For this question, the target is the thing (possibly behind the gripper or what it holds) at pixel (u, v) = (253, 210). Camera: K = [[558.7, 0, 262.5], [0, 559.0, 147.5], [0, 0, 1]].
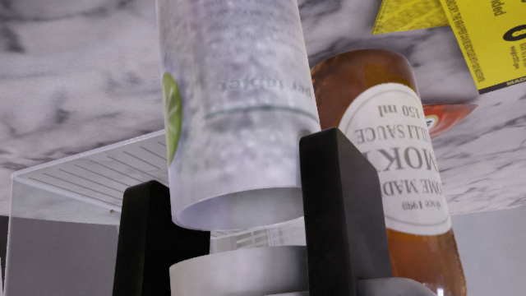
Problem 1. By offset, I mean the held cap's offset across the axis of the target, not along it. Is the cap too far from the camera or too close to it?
Too far from the camera, by 2 mm.
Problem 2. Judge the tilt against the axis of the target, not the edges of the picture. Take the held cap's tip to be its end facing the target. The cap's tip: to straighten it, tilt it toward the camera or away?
Away, by 2°.
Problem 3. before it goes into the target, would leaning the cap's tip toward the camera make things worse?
yes
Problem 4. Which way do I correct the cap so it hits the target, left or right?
right
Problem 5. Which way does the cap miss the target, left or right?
left
